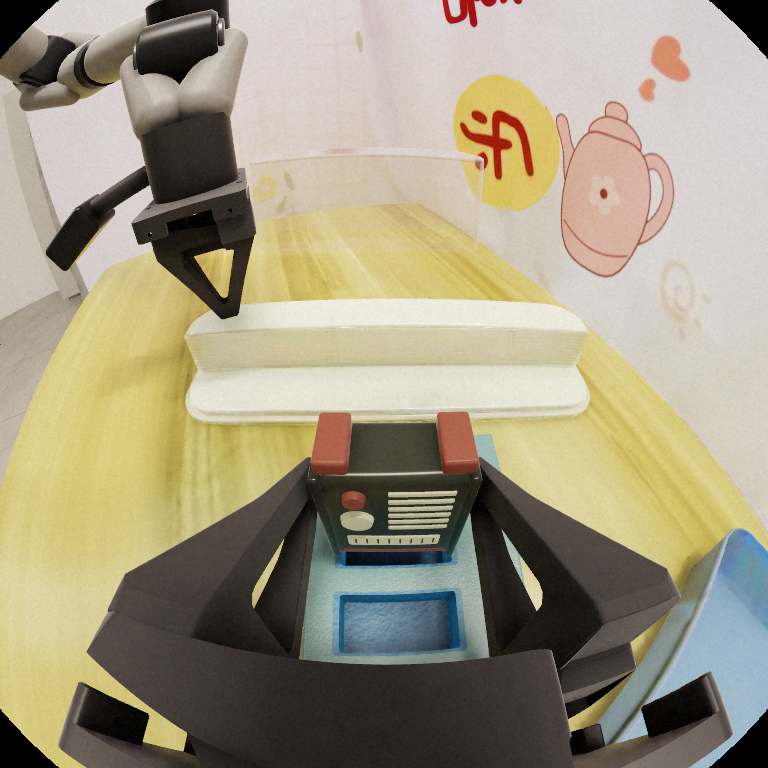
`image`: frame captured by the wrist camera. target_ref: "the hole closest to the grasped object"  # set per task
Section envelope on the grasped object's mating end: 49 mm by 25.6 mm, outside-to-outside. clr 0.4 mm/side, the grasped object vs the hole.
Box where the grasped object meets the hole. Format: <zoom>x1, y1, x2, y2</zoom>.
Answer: <zoom>290, 380, 540, 630</zoom>
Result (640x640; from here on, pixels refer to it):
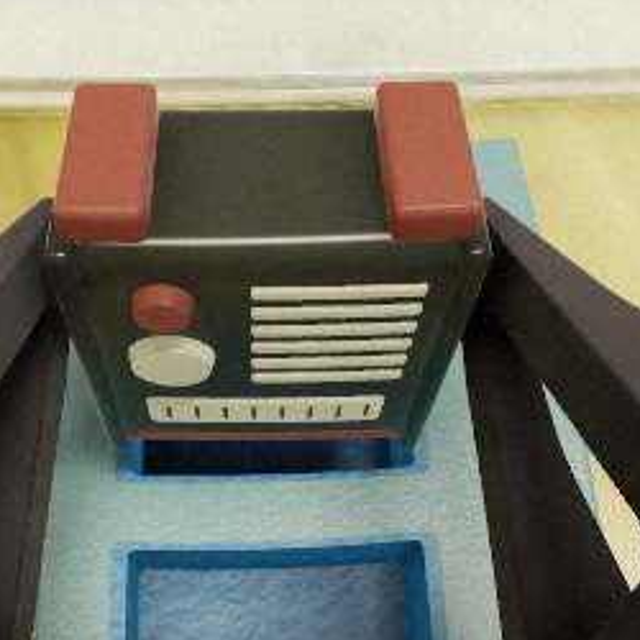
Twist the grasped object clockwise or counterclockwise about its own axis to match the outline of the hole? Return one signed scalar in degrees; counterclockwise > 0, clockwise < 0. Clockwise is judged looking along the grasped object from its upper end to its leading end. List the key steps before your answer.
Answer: Across its leading end, its midline runs from (119, 386) to (406, 384)
Matched to the hole, that would run from (119, 390) to (406, 381)
So it's rolled about 1° clockwise
Answer: +1
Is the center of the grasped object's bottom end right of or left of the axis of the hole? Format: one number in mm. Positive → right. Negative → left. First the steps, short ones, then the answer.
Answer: Leading end at (263, 388), hole at (270, 405)
Gap along the axis ≈ 12.3 mm
Pushed straight in, it lands at (261, 412)
Its miss has a component of 8.4 px left
Scale that way ≈ 5.59 px/mm
Offset = 8.4 / 5.59 = 1.5 mm
Answer: -1.5
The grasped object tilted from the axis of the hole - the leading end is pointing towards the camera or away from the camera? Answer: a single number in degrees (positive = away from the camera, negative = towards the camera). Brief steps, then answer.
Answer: If it were straight, the grasped object would be seen about 21° from end-on
It's seen about 25° from end-on
Its upper end leans 25 - 21 = 4° away from the camera, so its leading end points towards the camera
Answer: -4
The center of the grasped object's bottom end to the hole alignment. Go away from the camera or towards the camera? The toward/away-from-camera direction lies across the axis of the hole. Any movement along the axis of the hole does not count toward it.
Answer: Away
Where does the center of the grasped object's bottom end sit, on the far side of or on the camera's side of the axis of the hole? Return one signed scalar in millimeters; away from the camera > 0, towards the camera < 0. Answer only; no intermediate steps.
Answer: -1.4
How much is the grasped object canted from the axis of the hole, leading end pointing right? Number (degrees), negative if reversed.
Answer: +2
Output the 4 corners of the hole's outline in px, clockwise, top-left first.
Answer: (134, 341), (399, 335), (414, 466), (129, 475)
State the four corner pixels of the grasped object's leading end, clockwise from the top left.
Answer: (125, 324), (399, 322), (413, 451), (113, 453)
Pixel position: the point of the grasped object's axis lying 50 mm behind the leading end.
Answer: (267, 216)
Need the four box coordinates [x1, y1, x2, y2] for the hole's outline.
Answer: [129, 335, 414, 475]
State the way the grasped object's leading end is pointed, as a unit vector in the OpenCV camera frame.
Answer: [0.01, 0.76, 0.65]
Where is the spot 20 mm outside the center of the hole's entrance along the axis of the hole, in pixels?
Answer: (275, 364)
